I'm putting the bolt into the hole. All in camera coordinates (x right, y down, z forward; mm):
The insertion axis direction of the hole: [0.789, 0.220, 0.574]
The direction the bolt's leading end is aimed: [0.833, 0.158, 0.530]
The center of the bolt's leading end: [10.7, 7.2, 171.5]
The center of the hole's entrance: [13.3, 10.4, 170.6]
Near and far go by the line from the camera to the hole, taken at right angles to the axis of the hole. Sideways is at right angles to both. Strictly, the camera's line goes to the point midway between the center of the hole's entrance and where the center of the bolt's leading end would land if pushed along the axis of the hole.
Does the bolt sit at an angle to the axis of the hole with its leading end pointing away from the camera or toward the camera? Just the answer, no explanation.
toward

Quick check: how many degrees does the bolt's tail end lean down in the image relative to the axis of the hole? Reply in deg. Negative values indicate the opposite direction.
4

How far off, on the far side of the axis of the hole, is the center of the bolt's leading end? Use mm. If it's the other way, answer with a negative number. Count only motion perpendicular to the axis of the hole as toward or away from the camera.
3

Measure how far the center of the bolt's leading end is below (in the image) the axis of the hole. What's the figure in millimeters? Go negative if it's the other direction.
-2
